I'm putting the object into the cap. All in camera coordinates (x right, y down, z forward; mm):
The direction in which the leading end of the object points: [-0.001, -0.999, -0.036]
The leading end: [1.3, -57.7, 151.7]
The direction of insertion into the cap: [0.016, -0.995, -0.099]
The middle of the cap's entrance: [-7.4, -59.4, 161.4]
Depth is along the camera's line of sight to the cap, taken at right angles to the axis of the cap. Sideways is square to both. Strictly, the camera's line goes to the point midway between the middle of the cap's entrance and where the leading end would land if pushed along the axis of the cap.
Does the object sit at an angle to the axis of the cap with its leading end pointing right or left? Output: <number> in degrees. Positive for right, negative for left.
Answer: -0.9
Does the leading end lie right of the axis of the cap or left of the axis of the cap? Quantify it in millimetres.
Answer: 8.5 mm right
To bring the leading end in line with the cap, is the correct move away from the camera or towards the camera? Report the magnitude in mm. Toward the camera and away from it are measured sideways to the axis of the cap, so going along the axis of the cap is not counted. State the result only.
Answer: 10.0 mm away
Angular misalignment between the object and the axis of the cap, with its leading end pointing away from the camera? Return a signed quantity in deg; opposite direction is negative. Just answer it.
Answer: 3.6
